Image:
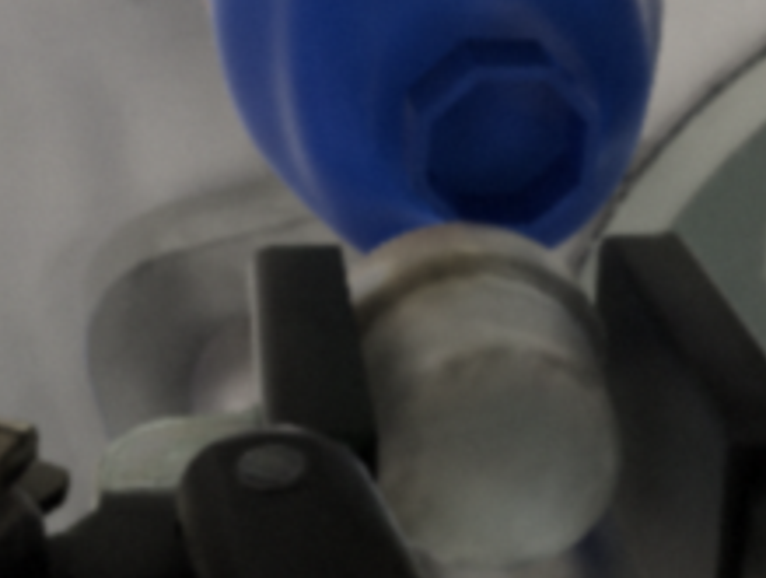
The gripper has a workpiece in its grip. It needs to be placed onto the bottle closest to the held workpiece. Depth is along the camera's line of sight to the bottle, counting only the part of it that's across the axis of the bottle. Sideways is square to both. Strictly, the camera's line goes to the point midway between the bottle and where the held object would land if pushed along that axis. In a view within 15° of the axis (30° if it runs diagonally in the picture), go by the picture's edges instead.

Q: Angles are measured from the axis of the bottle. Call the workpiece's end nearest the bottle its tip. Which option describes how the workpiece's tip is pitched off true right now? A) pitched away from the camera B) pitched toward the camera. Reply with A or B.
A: A

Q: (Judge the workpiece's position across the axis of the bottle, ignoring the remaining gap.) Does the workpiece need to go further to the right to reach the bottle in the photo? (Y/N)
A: Y

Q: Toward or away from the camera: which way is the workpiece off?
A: Away from the camera

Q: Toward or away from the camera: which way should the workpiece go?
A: Toward the camera

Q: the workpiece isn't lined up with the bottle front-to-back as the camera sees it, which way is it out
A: back, away from the camera
